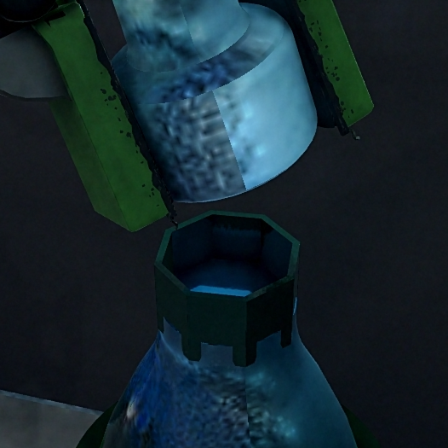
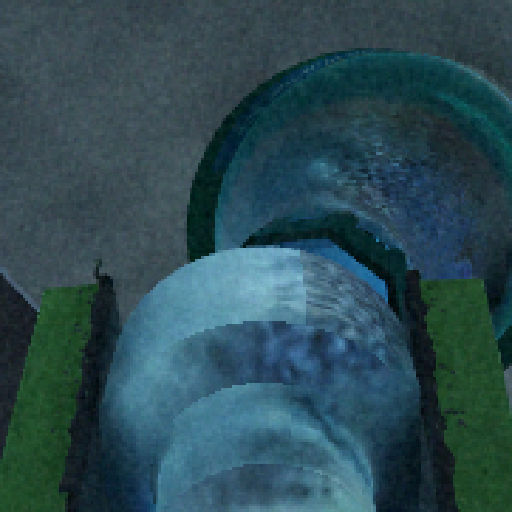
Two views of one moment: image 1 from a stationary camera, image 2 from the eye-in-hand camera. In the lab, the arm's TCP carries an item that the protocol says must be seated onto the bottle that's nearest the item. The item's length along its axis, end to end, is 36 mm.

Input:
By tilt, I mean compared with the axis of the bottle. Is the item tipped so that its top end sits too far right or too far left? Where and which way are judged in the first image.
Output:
left
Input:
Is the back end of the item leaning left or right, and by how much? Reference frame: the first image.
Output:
Left, 16°
